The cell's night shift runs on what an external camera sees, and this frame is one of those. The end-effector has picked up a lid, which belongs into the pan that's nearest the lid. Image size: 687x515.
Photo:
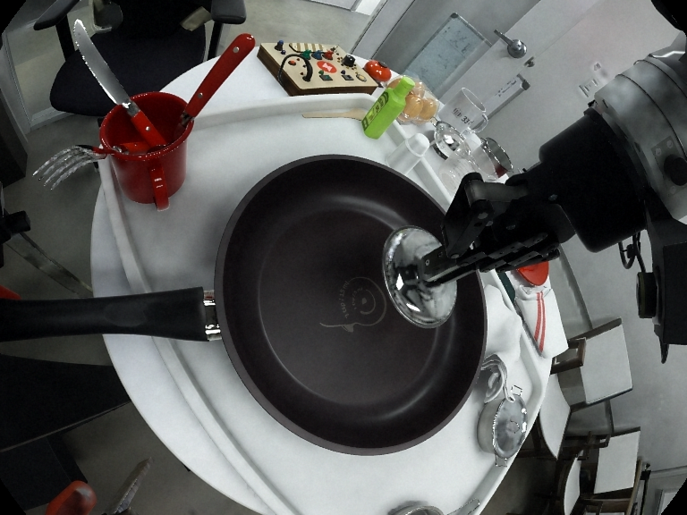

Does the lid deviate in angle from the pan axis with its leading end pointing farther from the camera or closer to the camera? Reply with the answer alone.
Closer
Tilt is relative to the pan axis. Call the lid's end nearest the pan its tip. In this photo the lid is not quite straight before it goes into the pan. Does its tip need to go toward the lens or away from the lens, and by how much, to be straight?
Away from the lens, 2°
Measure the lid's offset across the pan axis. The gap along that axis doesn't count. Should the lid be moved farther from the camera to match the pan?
No
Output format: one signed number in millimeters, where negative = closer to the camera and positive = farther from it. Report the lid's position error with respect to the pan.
13.9
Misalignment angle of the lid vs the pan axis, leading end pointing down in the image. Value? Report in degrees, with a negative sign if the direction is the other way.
-4
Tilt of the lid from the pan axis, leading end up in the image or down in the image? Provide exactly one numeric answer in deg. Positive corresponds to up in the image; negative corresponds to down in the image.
4
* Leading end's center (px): (422, 275)
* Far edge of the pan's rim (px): (465, 249)
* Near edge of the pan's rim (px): (235, 352)
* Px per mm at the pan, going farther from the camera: 0.8
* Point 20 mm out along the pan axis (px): (400, 281)
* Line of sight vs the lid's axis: 49°
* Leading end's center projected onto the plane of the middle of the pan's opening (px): (399, 286)
